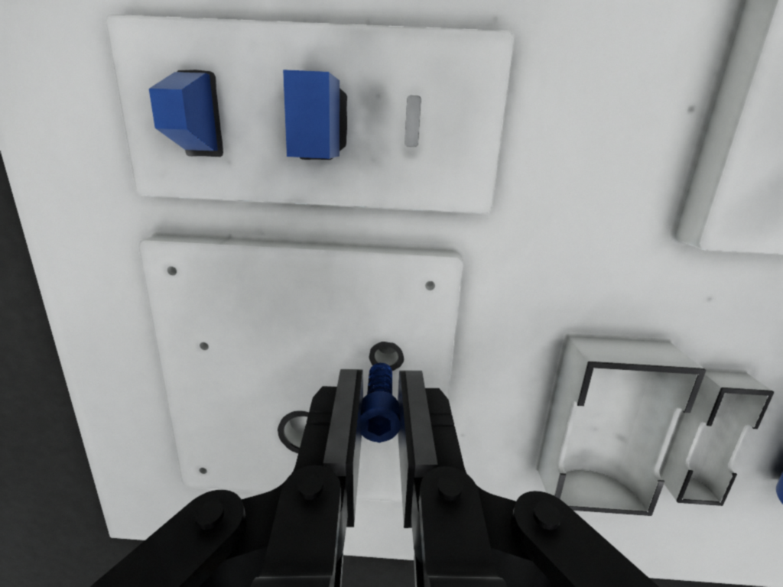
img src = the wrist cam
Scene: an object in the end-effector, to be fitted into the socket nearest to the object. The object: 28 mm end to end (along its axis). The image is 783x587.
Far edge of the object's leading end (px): x=379, y=381
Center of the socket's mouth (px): x=386, y=356
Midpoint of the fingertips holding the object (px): x=380, y=408
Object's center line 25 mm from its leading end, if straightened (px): x=374, y=416
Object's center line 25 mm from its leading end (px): x=379, y=418
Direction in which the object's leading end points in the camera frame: [-0.02, -0.38, 0.93]
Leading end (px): x=380, y=371
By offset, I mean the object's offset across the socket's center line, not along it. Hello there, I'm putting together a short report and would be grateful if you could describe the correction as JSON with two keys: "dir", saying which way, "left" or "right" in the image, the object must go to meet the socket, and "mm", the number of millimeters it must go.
{"dir": "right", "mm": 1.4}
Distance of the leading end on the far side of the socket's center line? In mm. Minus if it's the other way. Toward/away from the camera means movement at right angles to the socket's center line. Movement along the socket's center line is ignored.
1.7
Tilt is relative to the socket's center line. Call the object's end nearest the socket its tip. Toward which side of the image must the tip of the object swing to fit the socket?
Right
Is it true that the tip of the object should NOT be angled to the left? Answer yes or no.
yes
